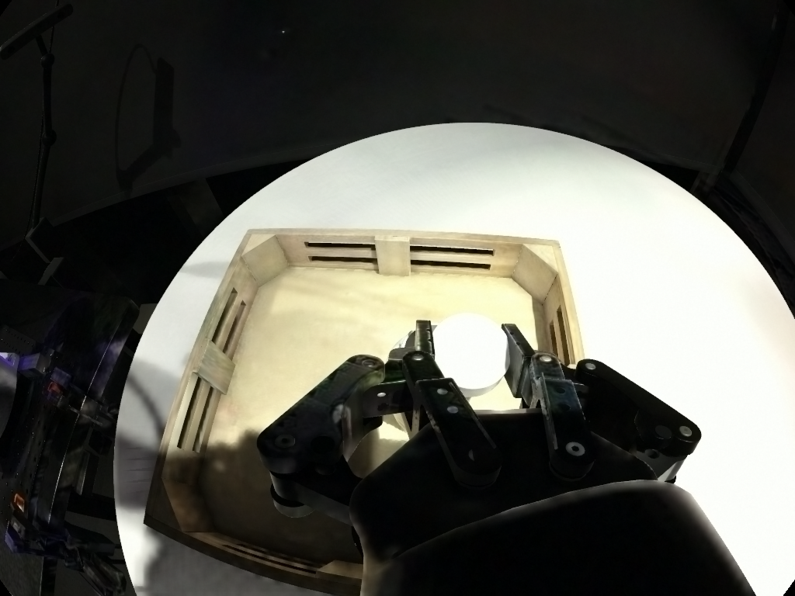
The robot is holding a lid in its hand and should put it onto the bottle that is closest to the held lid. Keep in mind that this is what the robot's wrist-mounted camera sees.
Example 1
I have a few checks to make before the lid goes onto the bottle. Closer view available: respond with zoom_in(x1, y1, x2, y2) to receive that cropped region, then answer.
zoom_in(370, 200, 600, 430)
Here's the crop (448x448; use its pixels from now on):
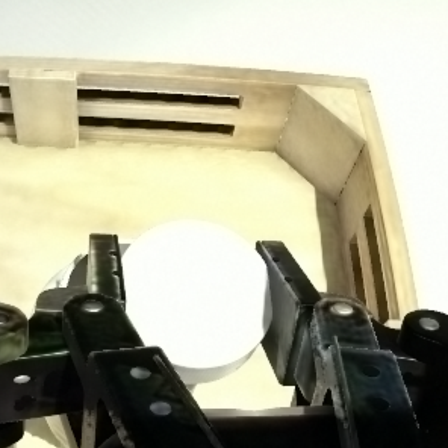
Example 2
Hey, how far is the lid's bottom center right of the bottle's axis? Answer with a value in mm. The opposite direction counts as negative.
16.8
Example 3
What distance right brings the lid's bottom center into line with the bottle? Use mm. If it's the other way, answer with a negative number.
-16.8
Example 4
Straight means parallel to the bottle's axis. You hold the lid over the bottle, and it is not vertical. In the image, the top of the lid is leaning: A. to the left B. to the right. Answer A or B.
B
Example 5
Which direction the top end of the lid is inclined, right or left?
It is inclined to the right.
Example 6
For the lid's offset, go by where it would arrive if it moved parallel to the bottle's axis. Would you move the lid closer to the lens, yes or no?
No
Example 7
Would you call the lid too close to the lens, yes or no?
Yes
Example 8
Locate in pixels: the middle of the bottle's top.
(125, 293)
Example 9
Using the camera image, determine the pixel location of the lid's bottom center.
(188, 308)
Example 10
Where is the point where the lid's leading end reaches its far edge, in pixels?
(198, 242)
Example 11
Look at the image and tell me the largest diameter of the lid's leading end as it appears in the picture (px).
157 px
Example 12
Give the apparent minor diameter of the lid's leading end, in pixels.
141 px
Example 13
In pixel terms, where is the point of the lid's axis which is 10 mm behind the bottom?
(195, 291)
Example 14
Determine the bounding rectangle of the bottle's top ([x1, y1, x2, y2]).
[59, 236, 189, 354]
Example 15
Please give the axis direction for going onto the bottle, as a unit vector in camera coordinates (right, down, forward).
[0.05, 0.58, 0.81]
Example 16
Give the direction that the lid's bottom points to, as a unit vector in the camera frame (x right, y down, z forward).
[0.00, 0.57, 0.82]
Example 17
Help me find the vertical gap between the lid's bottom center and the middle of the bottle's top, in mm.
6.8 mm
